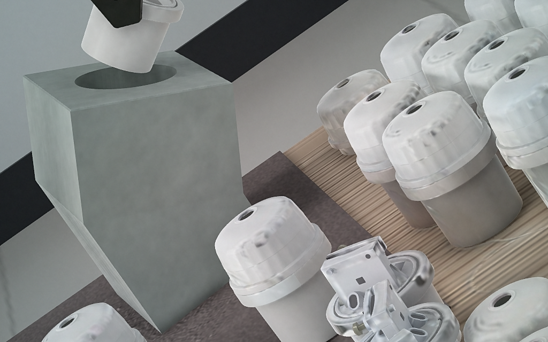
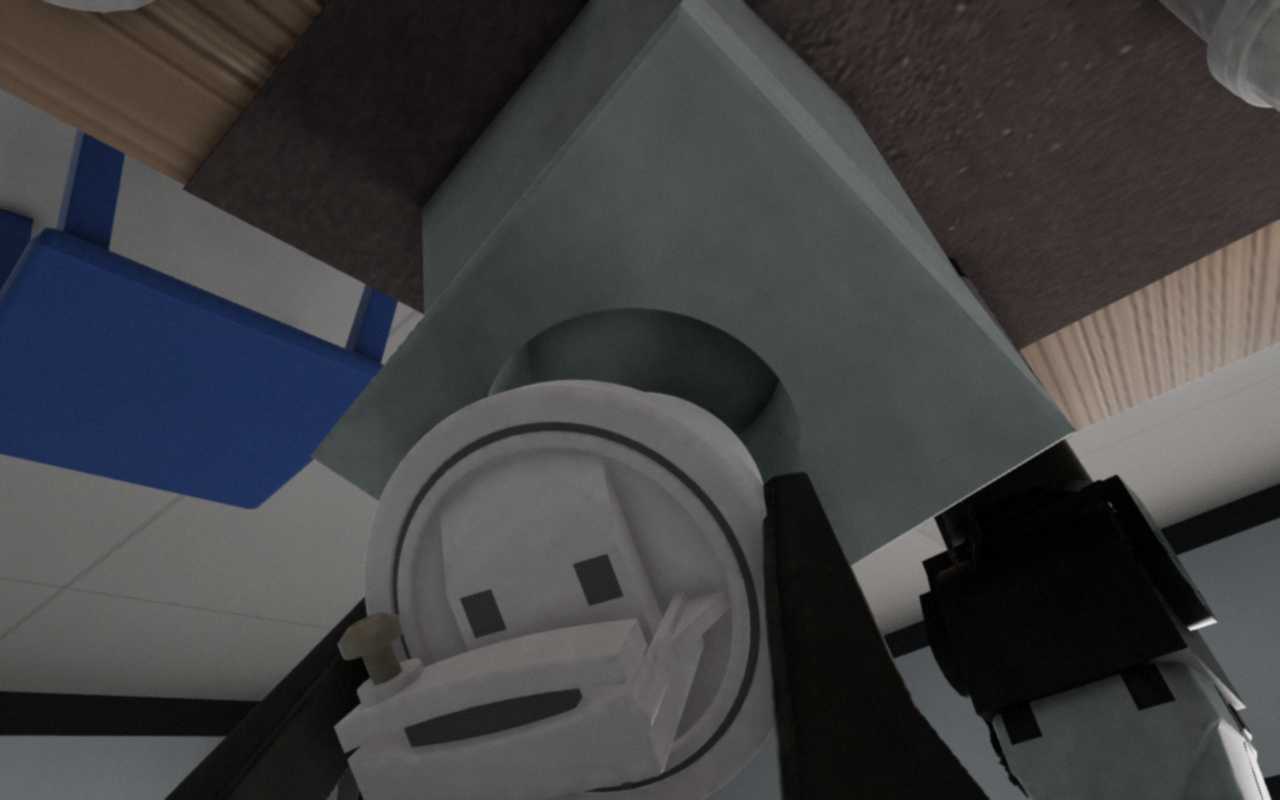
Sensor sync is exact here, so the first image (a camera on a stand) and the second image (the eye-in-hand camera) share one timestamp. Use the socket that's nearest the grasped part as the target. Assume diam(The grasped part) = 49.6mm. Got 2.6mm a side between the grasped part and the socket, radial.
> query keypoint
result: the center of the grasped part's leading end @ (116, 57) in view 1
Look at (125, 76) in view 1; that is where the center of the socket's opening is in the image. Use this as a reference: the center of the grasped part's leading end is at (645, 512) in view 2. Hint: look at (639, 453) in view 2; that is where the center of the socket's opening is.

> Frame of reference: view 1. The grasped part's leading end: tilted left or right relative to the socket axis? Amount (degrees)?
left, 25.3°

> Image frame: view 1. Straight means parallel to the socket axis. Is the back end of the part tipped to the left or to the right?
right

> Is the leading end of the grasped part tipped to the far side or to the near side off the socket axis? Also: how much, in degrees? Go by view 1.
far side, 5.3°
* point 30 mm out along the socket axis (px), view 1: (119, 21)
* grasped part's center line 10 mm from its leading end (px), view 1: (122, 40)
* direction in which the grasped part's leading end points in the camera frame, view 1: [-0.35, 0.89, 0.30]
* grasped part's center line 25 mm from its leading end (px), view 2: (599, 568)
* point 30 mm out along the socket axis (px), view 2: (618, 586)
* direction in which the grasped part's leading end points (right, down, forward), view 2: [0.24, -0.13, 0.96]
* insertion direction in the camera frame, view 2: [0.09, -0.53, 0.84]
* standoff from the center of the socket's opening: 1.1 cm
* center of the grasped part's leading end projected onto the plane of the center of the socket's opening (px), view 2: (650, 470)
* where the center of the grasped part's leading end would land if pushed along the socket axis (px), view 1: (118, 77)

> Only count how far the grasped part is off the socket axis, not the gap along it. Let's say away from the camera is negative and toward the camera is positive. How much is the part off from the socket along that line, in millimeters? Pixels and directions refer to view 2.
-3 mm

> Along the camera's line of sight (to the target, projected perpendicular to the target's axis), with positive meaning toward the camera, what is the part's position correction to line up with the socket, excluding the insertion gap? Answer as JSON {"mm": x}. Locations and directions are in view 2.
{"mm": 3}

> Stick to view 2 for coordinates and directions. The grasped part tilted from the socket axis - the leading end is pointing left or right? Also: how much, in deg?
right, 11.6°

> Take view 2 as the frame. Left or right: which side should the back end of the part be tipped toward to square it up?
Right
